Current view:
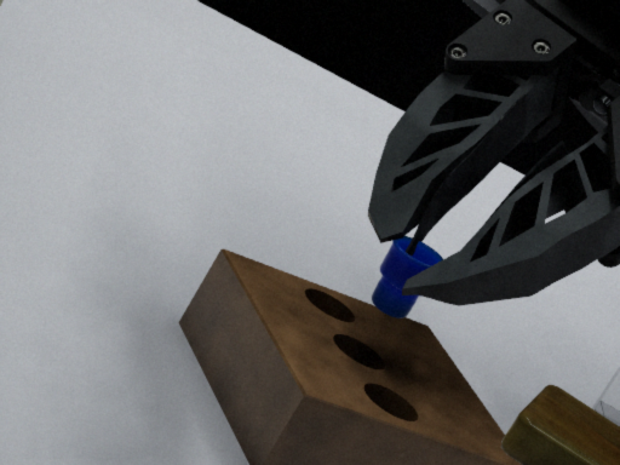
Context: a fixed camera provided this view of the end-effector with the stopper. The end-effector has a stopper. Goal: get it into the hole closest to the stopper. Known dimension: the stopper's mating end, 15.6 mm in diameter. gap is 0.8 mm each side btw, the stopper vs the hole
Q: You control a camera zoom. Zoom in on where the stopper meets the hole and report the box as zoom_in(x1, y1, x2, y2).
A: zoom_in(290, 220, 480, 410)
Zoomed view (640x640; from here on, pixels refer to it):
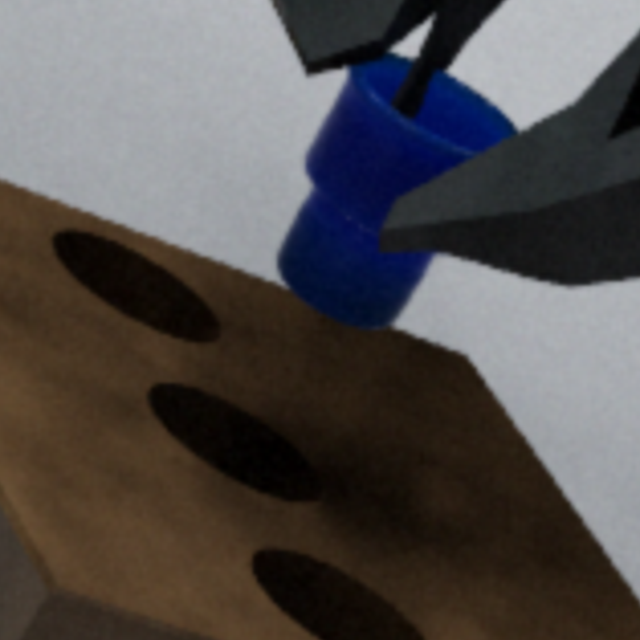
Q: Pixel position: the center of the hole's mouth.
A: [235, 442]
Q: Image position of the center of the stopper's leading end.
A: [331, 296]
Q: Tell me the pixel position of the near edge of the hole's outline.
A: [218, 470]
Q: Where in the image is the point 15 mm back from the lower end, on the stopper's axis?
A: [413, 150]
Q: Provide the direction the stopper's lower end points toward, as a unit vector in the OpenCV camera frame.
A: [-0.44, 0.83, 0.35]
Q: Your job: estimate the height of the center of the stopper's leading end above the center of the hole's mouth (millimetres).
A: 15.2 mm
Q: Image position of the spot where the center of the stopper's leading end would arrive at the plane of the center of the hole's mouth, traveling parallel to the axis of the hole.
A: [241, 442]
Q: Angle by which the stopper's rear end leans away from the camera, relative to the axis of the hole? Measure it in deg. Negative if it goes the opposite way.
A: -4.1
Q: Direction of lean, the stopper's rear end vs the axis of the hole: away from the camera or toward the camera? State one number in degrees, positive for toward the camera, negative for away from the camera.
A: 4.1
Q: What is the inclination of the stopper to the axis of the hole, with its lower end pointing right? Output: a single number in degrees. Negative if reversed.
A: 2.1
